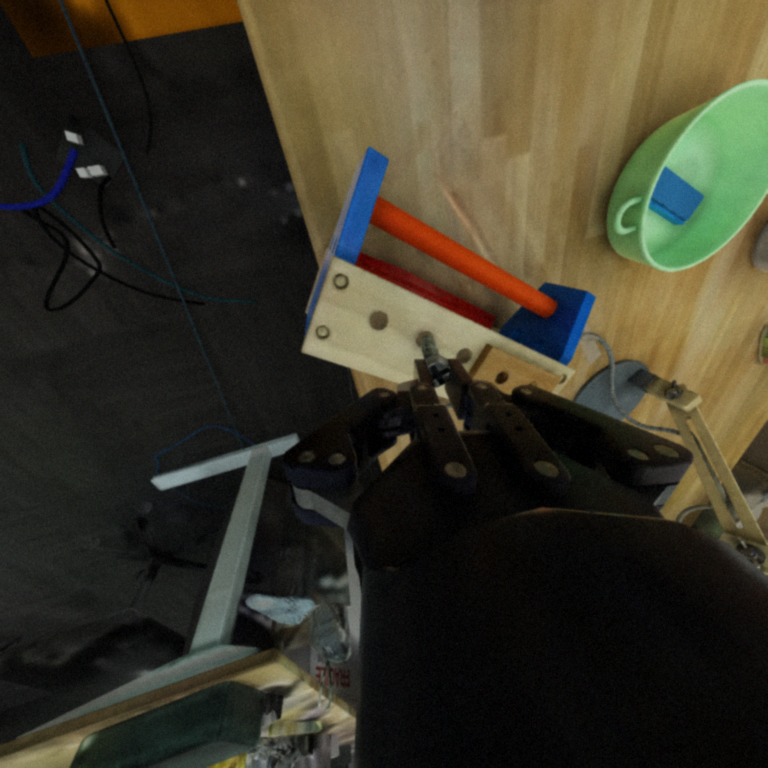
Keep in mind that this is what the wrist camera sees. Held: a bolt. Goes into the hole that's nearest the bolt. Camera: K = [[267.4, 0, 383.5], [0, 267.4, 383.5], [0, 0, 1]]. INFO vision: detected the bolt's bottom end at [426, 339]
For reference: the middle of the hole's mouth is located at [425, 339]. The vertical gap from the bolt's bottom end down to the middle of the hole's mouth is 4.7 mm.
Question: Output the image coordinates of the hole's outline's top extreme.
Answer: [425, 331]

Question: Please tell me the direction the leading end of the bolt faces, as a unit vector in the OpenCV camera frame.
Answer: [0.00, -0.57, 0.82]

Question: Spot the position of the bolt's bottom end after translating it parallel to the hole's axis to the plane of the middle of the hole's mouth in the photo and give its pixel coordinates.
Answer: [424, 337]

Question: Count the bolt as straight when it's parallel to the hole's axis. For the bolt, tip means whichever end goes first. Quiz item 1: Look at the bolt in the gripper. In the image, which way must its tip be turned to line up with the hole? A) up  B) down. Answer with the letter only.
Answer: B

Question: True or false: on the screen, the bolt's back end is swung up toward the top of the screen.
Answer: False

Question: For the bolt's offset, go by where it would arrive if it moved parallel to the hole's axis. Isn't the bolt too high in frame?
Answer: Yes

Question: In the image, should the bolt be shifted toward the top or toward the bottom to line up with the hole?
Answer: Toward the bottom

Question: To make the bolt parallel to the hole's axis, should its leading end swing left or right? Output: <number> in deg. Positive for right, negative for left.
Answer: -12

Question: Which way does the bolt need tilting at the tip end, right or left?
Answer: Left
